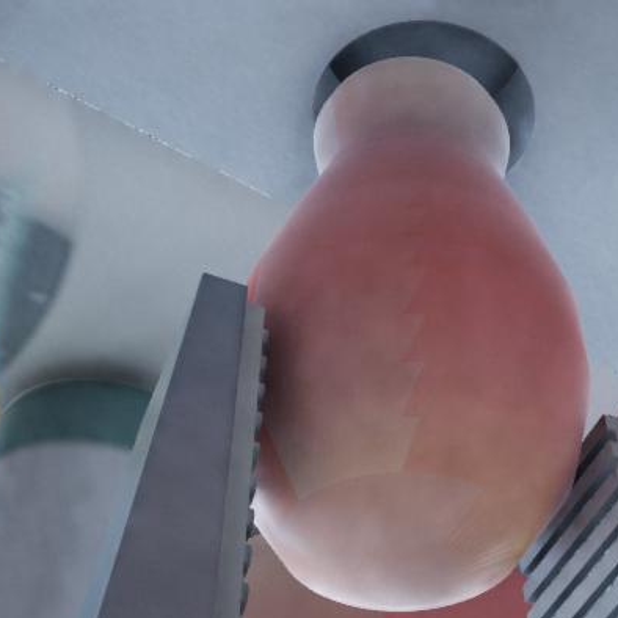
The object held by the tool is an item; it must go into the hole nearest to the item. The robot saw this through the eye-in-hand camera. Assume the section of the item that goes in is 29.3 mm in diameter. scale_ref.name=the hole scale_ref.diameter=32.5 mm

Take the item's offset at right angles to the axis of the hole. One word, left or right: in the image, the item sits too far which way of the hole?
left
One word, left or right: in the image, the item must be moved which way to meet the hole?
right
